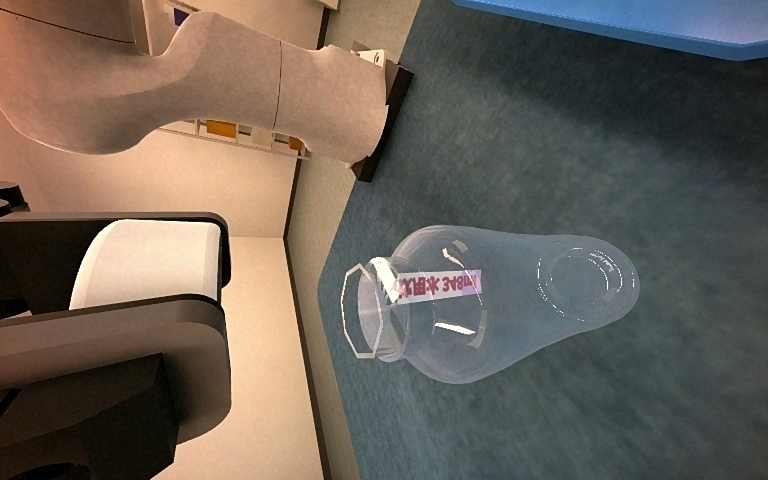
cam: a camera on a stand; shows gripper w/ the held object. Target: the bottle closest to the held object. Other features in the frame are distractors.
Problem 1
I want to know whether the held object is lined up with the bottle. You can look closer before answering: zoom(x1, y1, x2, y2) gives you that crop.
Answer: zoom(190, 70, 540, 420)
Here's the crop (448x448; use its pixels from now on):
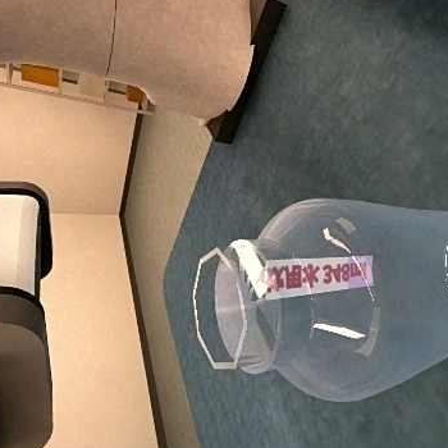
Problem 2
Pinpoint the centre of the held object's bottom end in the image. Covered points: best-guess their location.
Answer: (37, 297)
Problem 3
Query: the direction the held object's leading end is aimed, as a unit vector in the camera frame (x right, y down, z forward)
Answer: [0.84, 0.01, 0.54]
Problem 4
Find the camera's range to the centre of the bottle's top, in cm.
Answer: 8.2 cm
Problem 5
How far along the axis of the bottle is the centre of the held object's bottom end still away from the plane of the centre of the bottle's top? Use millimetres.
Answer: 37.2 mm
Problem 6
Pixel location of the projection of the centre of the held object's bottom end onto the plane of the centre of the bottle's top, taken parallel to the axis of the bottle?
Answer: (224, 280)
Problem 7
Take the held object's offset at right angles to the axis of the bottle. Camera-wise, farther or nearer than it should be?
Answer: Nearer
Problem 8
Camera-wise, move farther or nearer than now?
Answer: Farther
